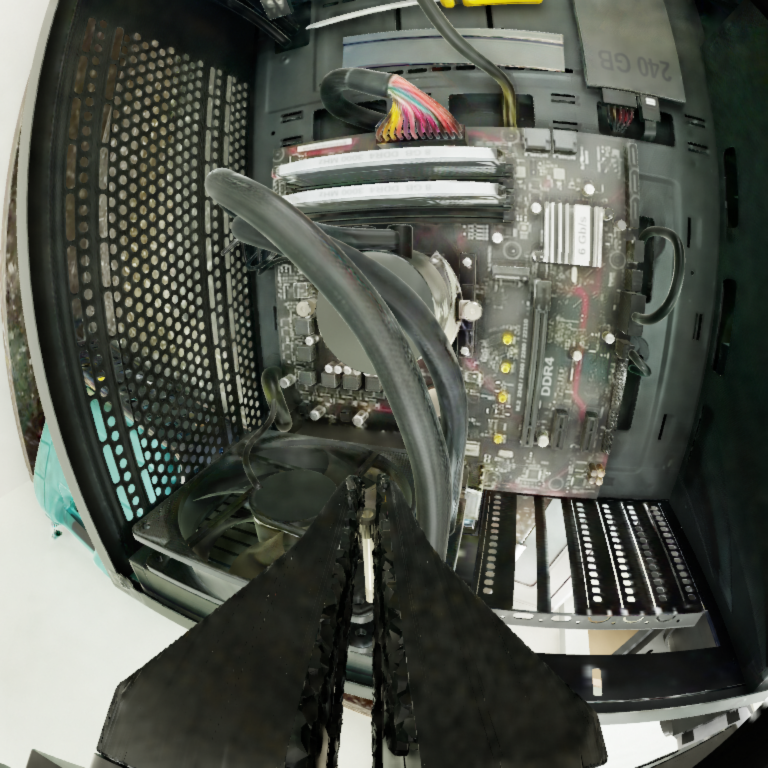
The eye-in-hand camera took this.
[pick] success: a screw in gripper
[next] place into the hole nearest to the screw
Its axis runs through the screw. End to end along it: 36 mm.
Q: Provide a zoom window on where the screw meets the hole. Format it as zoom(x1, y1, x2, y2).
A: zoom(260, 500, 420, 660)
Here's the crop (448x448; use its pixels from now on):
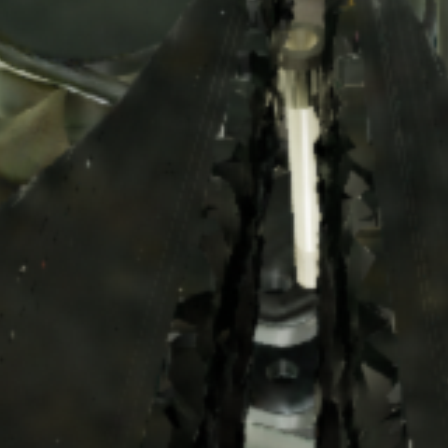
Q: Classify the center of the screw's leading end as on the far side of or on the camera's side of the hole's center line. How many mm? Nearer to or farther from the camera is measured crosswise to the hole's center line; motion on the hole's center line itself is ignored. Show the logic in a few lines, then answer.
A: Leading end at (312, 279), hole at (274, 282)
Gap along the axis ≈ 8.9 mm
Pushed straight in, it lands at (314, 324)
Its miss has a component of 44.7 px towards the camera
Scale that way ≈ 6.1 px/mm
Offset = 44.7 / 6.1 = 7.3 mm
Answer: 7.3 mm to the camera's side
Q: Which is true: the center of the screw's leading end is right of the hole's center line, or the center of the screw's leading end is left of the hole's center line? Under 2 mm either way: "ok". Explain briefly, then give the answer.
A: Leading end at (312, 279), hole at (274, 282)
Gap along the axis ≈ 8.9 mm
Pushed straight in, it lands at (314, 324)
Its miss has a component of 36.9 px right
Scale that way ≈ 8.24 px/mm
Offset = 36.9 / 8.24 = 4.5 mm
Answer: right
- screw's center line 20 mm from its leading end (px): (305, 159)
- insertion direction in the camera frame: [0.01, 0.95, 0.32]
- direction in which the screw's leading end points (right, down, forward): [0.02, 0.95, 0.32]
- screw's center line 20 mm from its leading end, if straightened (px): (306, 159)
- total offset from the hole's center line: 8.6 mm
